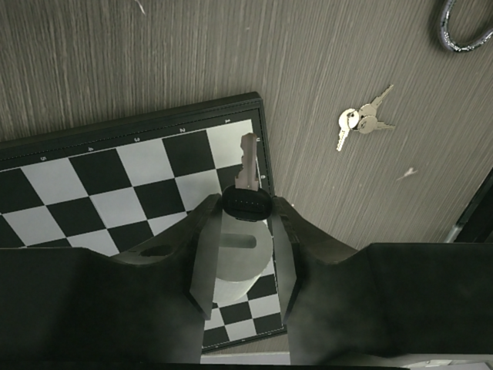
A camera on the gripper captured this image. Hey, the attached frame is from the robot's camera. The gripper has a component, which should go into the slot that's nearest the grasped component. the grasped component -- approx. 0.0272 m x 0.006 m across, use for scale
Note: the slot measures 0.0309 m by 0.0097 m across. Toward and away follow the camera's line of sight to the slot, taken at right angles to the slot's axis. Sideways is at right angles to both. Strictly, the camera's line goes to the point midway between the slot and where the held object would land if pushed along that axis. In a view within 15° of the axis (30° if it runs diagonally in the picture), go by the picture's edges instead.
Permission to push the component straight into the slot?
No. Swing the component's tail end 12° right and 5° away from the camera, pivoting on its leading end. Twist it 12° counterclockwise, as seen from its tail end. Shift the component 0.2 cm left. Then guide it straight in.
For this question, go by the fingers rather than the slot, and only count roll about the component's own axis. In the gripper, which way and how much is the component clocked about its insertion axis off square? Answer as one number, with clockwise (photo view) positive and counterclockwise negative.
9°
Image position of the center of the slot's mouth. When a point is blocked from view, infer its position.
[233, 240]
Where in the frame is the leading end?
[246, 217]
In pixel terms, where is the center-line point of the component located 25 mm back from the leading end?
[246, 192]
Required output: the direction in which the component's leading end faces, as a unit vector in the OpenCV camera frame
[0.00, 0.59, 0.81]
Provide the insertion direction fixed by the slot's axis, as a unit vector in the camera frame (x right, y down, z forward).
[-0.23, 0.58, 0.78]
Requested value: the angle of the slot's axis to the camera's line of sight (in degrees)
27
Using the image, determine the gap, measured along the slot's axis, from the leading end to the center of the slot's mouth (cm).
3.0
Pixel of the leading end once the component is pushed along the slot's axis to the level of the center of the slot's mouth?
[236, 240]
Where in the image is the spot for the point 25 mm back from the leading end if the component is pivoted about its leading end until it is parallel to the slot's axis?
[258, 192]
